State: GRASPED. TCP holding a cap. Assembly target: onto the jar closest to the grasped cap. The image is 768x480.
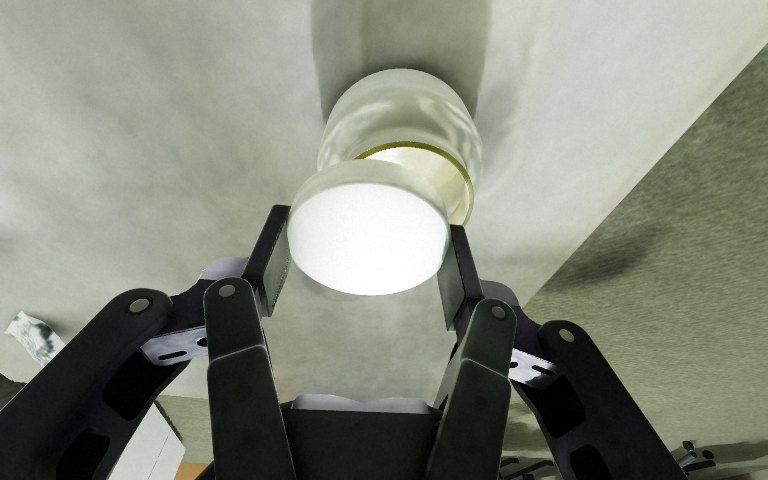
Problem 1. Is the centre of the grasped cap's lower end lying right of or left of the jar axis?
Left
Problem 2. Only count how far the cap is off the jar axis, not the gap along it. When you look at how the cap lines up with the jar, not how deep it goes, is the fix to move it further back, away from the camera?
No
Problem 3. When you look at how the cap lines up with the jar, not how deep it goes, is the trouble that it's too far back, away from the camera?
Yes
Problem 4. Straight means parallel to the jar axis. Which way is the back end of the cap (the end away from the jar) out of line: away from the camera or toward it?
Away from the camera
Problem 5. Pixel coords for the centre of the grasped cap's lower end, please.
(369, 226)
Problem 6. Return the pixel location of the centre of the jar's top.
(402, 209)
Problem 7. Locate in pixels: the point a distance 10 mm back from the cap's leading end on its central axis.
(368, 244)
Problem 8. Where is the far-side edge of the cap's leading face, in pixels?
(372, 274)
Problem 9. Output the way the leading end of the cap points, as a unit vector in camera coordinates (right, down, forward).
[0.01, -0.72, 0.70]
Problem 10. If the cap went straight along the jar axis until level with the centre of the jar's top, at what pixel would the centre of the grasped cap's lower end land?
(370, 218)
